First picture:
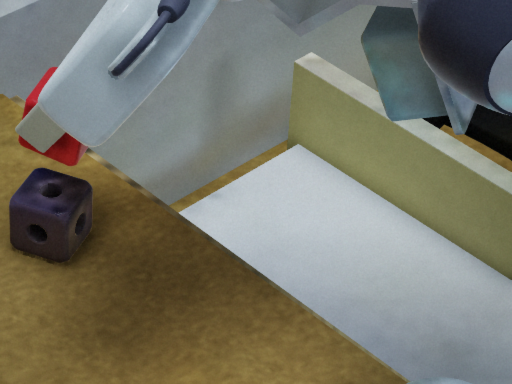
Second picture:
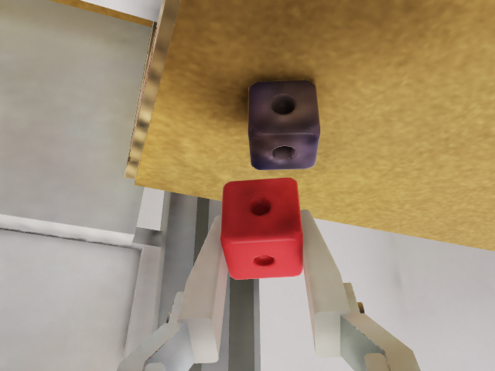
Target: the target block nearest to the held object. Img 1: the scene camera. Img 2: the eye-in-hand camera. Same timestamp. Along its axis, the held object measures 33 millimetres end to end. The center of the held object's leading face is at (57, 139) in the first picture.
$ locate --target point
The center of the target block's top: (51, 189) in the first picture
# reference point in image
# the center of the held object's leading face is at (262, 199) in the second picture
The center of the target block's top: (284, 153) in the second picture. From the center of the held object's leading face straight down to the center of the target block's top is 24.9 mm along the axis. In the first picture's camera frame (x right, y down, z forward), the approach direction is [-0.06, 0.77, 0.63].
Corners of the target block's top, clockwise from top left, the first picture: (36, 163), (92, 180), (65, 216), (8, 199)
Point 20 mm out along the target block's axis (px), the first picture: (50, 160)
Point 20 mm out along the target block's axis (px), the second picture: (285, 188)
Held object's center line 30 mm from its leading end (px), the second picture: (263, 254)
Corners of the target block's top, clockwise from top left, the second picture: (249, 134), (320, 132), (314, 170), (252, 172)
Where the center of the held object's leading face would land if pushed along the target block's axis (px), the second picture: (261, 156)
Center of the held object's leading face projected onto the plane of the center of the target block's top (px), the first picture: (57, 176)
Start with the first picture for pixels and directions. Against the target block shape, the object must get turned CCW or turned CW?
CW
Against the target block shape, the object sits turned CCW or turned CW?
CCW
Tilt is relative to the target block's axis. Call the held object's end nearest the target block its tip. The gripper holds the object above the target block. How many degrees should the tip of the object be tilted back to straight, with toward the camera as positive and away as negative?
+6°
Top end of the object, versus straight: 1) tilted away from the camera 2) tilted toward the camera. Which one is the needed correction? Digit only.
1
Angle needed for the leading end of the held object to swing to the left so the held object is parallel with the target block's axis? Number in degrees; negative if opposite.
-9
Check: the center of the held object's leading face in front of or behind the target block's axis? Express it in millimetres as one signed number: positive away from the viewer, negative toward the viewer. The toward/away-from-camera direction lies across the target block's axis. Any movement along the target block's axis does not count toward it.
11
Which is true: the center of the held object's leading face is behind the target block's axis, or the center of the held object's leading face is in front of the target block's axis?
Behind
